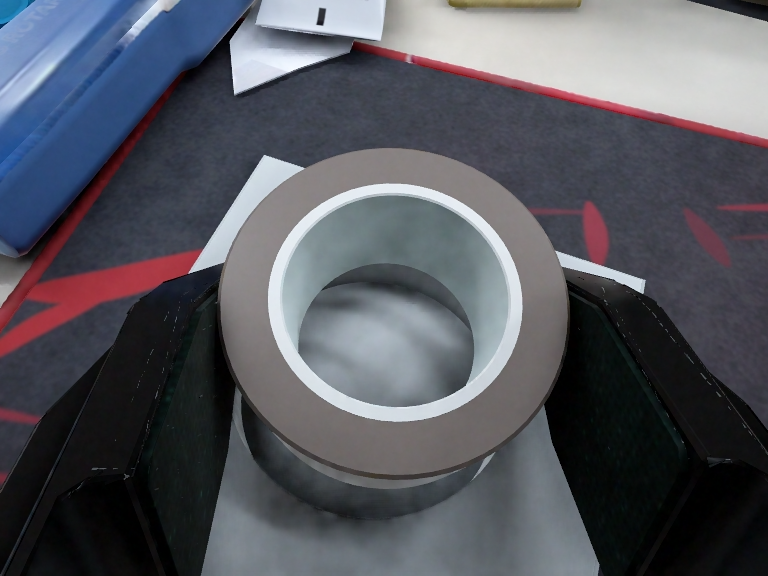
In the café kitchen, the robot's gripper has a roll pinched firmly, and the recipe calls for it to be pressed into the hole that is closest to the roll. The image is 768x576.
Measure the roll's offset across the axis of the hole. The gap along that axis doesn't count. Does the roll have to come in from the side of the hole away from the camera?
Yes
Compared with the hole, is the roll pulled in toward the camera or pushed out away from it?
Pushed out
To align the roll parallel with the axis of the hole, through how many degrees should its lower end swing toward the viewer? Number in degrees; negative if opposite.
7
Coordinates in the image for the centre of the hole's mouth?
x=373, y=366
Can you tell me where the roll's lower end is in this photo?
x=386, y=343
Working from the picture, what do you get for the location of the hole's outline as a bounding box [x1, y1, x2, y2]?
[228, 247, 514, 518]
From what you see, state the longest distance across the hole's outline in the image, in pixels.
287 px
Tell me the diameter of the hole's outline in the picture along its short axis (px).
269 px
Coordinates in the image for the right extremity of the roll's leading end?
x=523, y=360
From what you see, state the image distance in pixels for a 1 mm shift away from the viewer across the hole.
4.9
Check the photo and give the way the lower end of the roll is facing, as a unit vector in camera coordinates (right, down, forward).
[-0.05, 0.37, 0.93]
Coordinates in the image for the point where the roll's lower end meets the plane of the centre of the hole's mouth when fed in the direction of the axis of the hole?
x=384, y=361
